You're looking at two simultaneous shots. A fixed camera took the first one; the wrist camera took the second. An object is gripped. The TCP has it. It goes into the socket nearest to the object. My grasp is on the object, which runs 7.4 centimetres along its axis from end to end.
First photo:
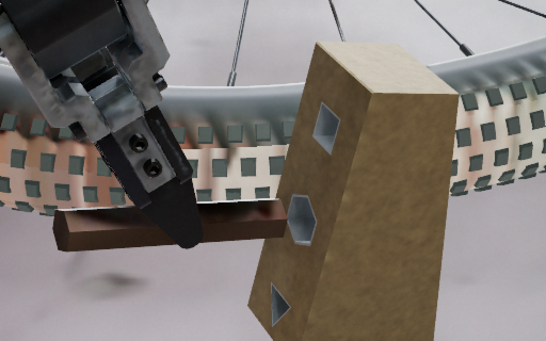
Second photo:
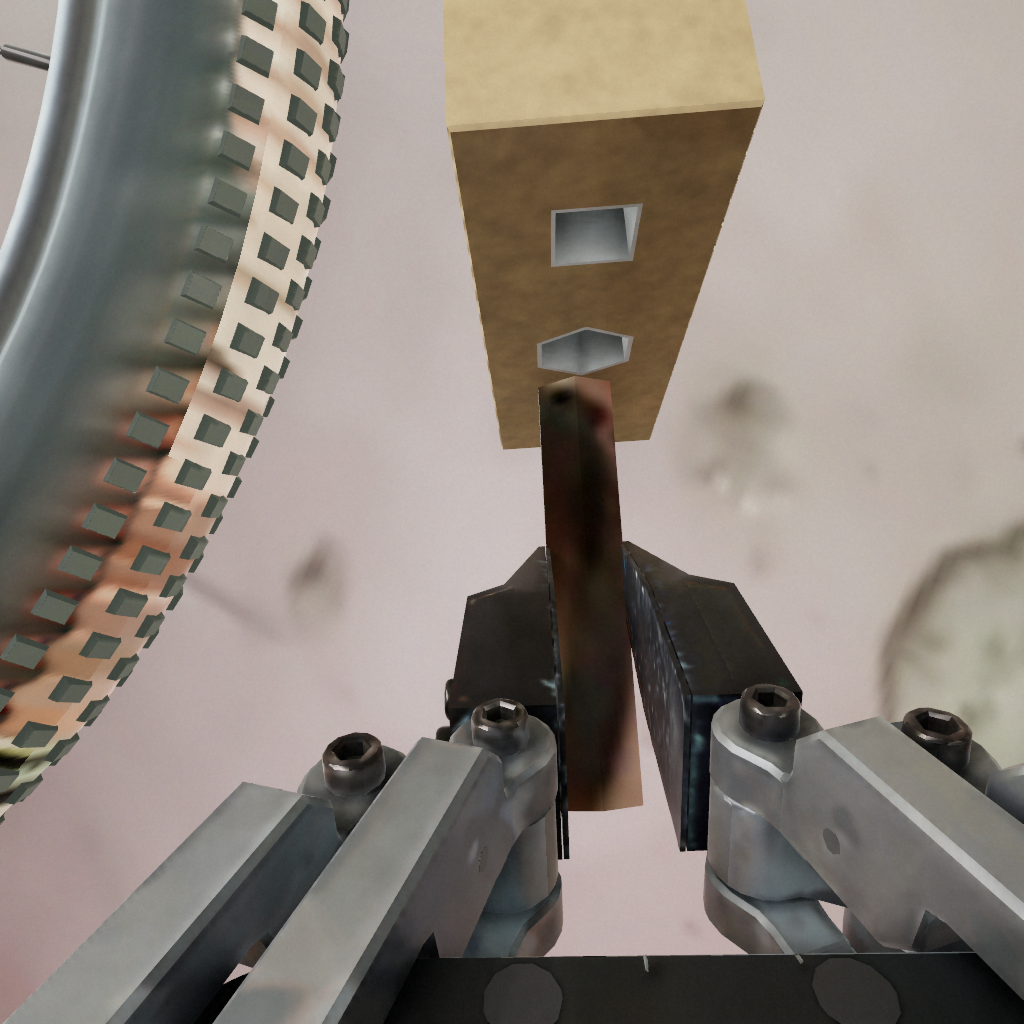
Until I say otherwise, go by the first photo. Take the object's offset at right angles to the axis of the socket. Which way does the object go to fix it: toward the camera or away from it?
Toward the camera, 2.5 mm.
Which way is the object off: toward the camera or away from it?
Away from the camera, 2.5 mm.
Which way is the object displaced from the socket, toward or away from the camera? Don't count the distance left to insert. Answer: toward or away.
away
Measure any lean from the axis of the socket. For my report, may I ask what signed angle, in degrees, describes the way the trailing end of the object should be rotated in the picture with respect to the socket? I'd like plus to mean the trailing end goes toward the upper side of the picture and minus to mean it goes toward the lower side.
+2°
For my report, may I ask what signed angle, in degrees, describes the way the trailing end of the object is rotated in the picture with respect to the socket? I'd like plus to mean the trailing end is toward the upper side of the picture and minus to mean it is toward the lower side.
-2°
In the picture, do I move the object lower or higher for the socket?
Move it lower in the picture.
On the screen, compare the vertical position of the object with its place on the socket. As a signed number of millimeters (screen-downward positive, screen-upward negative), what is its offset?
-1.1 mm
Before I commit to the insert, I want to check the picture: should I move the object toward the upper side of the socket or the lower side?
Move it toward the lower side in the picture.
